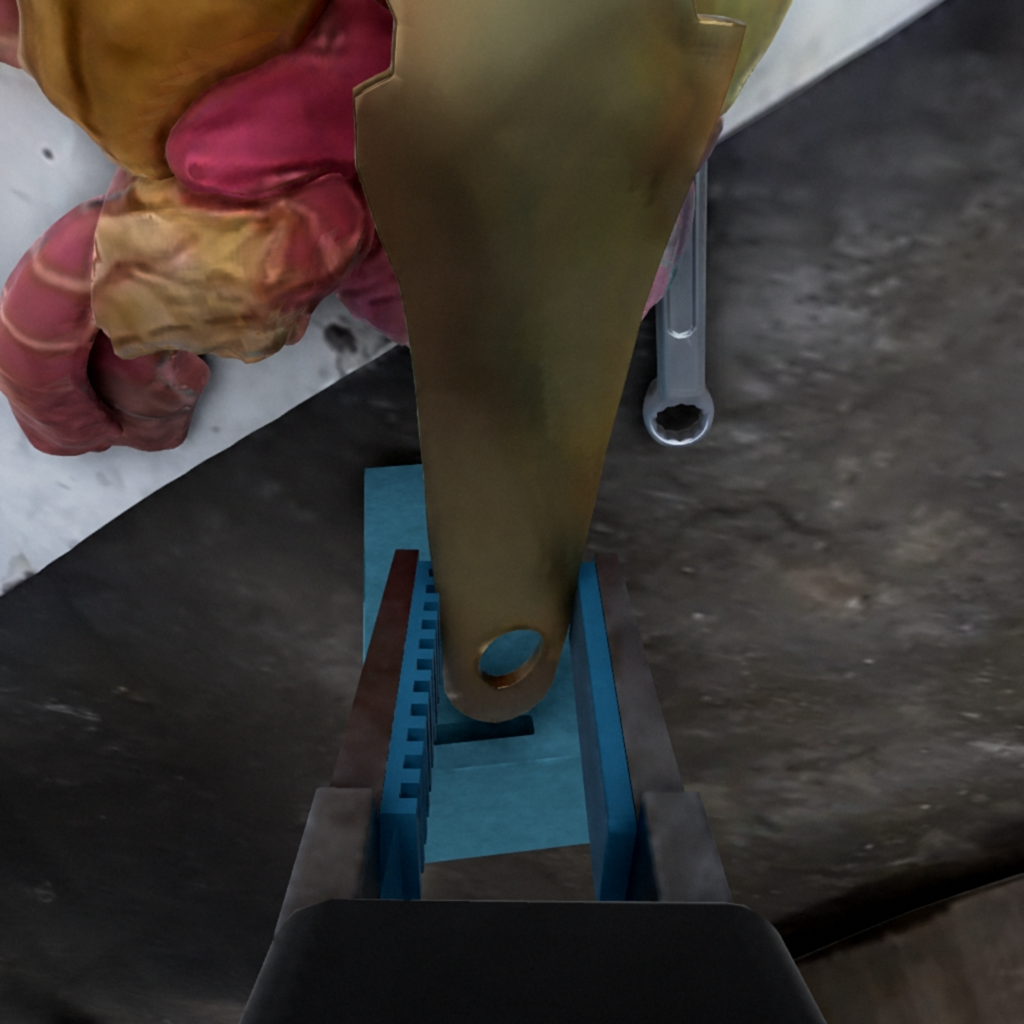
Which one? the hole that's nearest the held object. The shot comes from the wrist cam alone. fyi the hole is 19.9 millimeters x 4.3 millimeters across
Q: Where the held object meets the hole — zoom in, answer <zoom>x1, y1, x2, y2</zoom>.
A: <zoom>270, 350, 800, 880</zoom>
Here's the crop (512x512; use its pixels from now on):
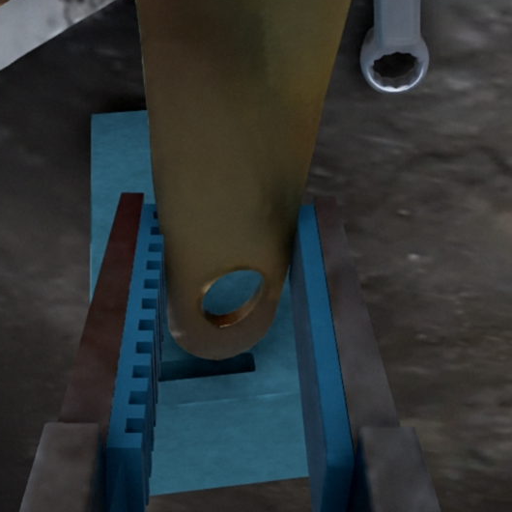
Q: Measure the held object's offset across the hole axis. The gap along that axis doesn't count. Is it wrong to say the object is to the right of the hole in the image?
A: No
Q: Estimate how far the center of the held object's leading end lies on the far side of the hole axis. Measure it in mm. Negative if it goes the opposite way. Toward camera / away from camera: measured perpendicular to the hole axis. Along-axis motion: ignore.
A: -3
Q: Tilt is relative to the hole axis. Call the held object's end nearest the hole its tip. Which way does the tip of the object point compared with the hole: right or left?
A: Left
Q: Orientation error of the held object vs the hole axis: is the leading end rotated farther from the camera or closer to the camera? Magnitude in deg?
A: 0°
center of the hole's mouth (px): (202, 367)
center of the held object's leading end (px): (219, 354)
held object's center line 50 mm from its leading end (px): (227, 146)
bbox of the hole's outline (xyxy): [148, 352, 255, 382]
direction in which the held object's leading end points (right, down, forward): [-0.04, 0.74, 0.67]
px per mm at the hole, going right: 5.3
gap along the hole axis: 8 mm
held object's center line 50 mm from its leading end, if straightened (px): (215, 145)
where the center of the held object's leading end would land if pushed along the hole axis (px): (219, 378)
